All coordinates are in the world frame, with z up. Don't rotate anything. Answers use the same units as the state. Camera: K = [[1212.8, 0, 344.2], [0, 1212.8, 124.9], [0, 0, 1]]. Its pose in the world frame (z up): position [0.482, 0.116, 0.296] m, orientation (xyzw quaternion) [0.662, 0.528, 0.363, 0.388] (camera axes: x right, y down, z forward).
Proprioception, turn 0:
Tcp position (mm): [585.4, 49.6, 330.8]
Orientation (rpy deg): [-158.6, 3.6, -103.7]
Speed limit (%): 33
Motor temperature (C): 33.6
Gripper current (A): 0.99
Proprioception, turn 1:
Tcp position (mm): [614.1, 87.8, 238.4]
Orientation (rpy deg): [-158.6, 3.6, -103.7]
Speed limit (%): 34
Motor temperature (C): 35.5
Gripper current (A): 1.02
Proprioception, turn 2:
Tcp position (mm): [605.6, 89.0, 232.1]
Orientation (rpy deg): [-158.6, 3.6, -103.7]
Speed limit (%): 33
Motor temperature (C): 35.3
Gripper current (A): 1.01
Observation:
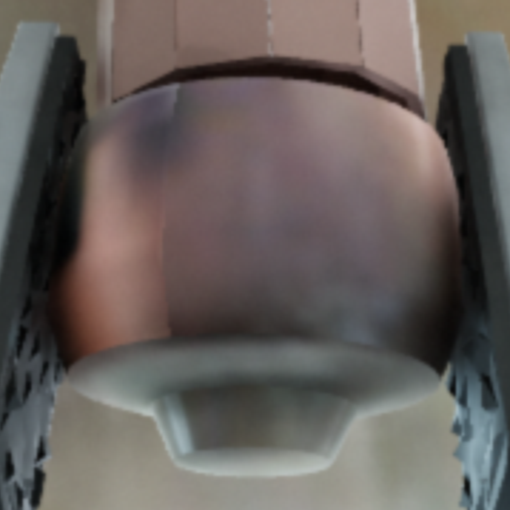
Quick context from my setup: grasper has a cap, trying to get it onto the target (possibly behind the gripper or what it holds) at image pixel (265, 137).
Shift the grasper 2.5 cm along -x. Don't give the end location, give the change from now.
[-25.0, 0.0, 0.0]
